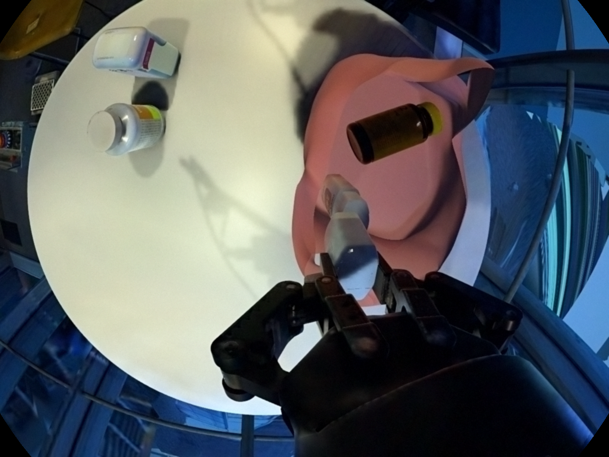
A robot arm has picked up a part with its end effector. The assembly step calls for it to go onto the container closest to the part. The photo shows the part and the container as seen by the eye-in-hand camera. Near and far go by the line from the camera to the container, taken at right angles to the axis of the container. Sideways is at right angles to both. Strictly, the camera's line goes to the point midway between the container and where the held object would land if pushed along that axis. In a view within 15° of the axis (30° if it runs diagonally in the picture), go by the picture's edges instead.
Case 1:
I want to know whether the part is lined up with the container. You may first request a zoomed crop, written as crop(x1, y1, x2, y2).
crop(290, 190, 410, 310)
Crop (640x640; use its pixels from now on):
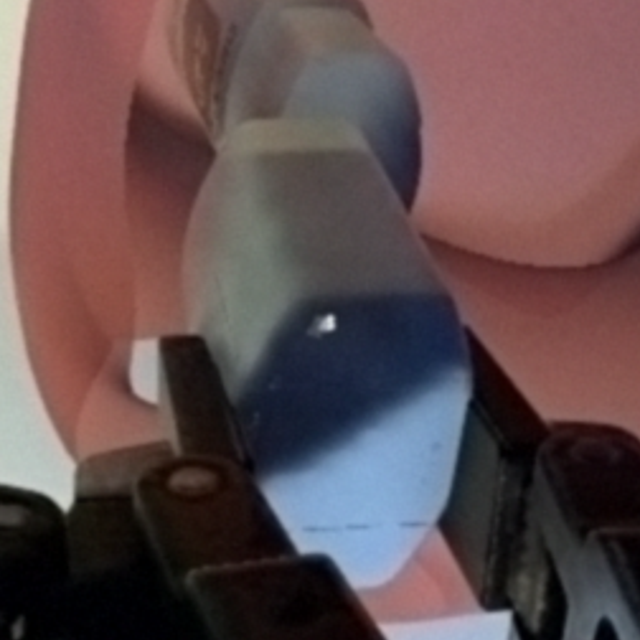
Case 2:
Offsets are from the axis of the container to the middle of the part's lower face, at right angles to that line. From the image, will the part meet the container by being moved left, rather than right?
No
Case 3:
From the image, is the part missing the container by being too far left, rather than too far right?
Yes
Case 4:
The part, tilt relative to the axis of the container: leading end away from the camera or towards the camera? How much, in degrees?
towards, 3°
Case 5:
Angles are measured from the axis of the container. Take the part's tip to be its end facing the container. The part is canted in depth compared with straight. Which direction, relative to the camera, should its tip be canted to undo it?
Away from the camera
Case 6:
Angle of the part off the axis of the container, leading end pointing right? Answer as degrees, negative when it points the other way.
5
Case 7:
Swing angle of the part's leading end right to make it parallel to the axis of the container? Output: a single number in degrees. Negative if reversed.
-5
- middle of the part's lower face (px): (283, 260)
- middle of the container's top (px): (346, 174)
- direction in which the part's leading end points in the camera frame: [-0.04, -0.49, 0.87]
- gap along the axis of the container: 21.2 mm
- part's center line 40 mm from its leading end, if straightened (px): (357, 410)
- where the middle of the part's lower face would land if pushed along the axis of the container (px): (253, 201)
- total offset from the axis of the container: 15.6 mm
